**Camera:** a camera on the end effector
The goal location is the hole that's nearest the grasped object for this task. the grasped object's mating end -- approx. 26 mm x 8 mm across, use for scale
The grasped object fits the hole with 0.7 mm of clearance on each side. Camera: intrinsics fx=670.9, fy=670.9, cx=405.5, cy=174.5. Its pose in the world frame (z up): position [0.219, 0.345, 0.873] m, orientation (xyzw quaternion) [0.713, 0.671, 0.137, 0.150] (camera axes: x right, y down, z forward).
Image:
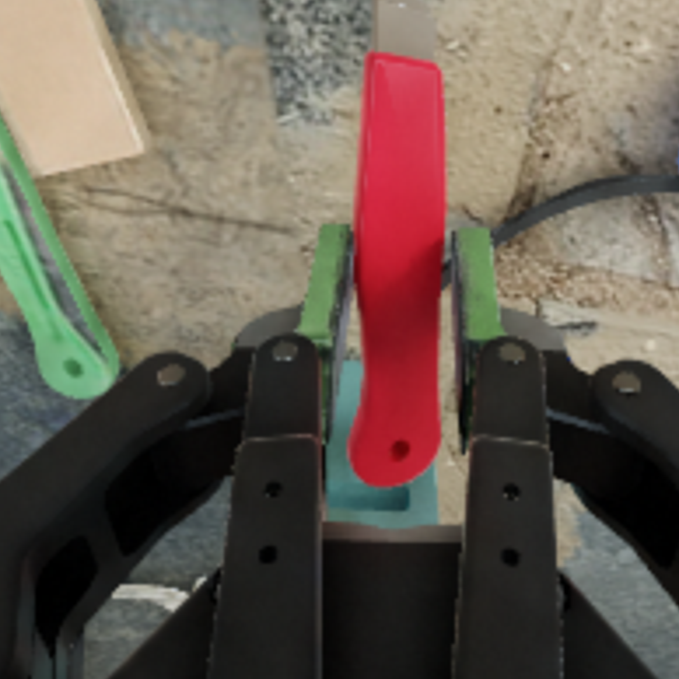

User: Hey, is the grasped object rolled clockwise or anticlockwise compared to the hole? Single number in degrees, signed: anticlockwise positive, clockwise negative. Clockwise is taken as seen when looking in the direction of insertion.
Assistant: 19
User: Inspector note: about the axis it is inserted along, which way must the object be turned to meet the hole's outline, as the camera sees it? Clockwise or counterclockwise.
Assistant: clockwise
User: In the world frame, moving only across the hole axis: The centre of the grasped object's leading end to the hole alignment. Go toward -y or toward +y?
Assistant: -y
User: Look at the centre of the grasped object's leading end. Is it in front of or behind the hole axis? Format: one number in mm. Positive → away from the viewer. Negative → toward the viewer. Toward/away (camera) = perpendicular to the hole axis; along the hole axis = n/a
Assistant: 0
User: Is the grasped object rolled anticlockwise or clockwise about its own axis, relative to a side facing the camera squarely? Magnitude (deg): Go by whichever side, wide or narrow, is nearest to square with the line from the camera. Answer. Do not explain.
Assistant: anticlockwise, 19°
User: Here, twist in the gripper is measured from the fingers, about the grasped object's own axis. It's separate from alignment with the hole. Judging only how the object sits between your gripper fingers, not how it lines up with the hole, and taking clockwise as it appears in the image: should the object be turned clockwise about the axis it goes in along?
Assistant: Yes
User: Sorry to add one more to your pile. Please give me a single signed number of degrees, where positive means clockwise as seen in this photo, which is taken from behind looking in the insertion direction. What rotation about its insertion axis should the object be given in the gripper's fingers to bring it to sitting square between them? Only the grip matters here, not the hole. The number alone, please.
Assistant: 20
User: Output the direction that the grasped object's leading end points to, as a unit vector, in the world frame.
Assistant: [1.00, -0.08, 0.00]
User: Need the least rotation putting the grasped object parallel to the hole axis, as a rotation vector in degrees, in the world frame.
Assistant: [0, 0, -4]
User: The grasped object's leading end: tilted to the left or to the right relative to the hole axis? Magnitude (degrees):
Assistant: right, 4°
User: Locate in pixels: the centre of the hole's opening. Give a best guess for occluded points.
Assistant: [362, 495]
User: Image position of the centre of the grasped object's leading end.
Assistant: [393, 478]
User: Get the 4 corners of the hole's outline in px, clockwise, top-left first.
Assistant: [316, 480], [409, 484], [410, 512], [312, 507]
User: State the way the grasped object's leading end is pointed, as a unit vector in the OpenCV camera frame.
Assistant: [-0.02, 0.92, 0.40]
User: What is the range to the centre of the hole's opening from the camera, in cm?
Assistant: 21.3 cm
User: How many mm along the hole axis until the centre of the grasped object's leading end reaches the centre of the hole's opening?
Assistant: 8 mm
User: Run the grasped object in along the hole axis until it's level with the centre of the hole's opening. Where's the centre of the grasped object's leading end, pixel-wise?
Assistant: [391, 497]
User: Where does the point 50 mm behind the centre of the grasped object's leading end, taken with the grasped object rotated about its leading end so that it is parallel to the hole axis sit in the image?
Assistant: [409, 332]
